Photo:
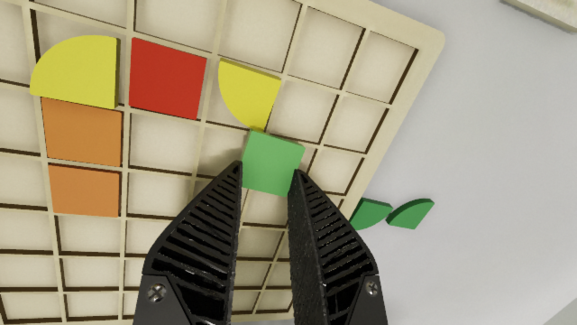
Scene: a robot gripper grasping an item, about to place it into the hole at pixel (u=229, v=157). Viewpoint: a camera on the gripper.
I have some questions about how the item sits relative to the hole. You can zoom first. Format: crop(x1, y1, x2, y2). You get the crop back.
crop(160, 40, 360, 240)
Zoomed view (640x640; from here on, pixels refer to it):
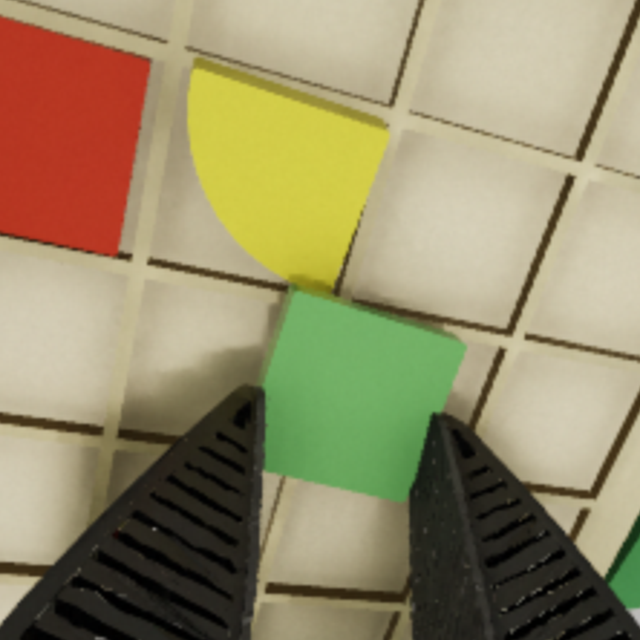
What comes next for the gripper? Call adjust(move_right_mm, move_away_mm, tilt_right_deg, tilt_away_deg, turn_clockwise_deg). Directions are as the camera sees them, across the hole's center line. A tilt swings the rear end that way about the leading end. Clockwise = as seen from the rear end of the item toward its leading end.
adjust(-17.9, 0.1, -3, 9, -6)
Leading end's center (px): (347, 392)
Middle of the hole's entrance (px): (223, 377)
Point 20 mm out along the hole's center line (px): (227, 448)
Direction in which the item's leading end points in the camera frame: [-0.26, -0.34, 0.90]
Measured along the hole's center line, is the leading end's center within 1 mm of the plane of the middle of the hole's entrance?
No
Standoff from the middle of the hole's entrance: 11.0 mm
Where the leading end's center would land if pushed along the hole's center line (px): (336, 357)
